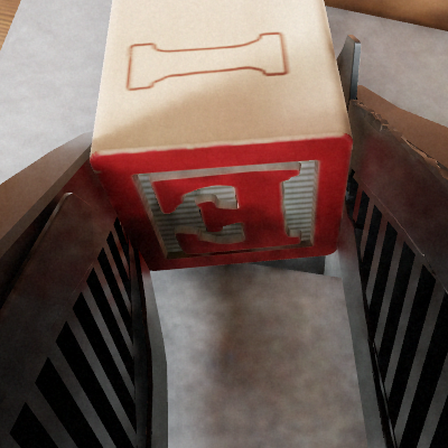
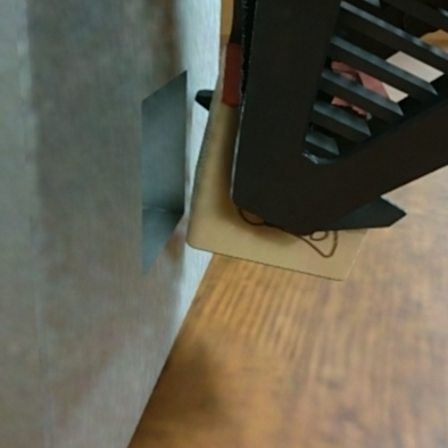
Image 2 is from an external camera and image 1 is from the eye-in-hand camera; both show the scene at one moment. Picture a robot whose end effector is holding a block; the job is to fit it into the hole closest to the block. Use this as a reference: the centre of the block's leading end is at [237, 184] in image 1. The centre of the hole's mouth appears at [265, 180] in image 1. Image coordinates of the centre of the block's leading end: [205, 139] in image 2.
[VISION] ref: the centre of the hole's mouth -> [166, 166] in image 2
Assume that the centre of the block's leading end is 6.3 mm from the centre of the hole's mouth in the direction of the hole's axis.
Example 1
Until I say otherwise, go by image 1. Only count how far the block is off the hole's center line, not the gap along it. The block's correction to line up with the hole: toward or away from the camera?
Away
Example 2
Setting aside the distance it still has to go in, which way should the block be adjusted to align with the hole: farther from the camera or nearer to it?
Farther
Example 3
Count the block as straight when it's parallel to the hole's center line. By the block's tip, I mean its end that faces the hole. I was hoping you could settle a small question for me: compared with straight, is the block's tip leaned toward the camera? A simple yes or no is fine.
Yes
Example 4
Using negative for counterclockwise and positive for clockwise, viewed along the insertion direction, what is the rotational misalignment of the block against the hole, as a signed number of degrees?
-11°
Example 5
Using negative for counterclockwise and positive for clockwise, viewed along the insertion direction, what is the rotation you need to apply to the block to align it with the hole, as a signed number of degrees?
+11°
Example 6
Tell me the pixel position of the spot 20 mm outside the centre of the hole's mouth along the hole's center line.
[281, 130]
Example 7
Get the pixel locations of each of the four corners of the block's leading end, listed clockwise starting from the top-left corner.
[153, 124], [313, 112], [337, 255], [143, 273]
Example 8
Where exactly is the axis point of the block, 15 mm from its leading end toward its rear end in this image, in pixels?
[229, 127]
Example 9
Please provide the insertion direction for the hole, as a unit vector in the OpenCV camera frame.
[-0.17, 0.40, 0.90]
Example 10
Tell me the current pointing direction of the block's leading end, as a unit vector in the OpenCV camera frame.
[-0.01, 0.59, 0.81]
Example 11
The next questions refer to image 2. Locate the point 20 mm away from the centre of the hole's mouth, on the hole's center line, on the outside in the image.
[275, 176]
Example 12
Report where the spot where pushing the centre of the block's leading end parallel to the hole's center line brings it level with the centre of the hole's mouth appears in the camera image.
[173, 137]
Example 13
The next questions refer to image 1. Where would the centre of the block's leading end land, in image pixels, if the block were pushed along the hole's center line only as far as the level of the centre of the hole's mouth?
[234, 197]
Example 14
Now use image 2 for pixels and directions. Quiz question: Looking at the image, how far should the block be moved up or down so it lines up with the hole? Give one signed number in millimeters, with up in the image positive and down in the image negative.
-5.7 mm
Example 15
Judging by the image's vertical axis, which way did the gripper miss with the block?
Up
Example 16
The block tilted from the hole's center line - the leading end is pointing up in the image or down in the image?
up
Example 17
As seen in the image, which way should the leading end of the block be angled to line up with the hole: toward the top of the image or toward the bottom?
bottom
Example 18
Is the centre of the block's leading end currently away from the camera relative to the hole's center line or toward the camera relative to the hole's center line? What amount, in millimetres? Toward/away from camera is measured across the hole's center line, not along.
3.5 mm away
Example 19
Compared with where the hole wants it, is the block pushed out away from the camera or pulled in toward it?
Pushed out
